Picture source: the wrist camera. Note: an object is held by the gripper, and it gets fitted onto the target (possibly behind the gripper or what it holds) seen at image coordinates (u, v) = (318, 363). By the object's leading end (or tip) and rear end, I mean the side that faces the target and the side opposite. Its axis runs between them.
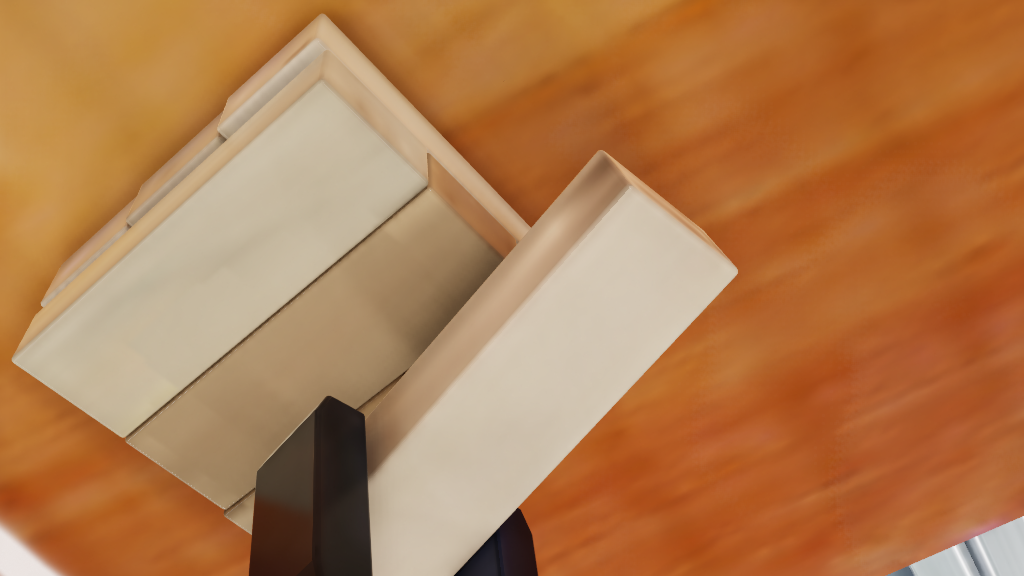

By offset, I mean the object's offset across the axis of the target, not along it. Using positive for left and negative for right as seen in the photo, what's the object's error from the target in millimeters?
-30.3 mm
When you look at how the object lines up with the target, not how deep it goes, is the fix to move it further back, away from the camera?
Yes
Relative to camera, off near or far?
Near
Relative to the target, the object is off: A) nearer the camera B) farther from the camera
A
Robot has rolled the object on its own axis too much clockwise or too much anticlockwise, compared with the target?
anticlockwise
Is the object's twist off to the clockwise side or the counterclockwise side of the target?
counterclockwise
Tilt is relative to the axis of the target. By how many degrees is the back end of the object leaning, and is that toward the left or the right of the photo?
7°, toward the right.
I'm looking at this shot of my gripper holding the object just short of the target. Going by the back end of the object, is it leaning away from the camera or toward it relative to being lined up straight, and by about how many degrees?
Toward the camera, 3°
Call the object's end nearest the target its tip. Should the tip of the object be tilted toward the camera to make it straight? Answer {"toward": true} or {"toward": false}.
{"toward": true}
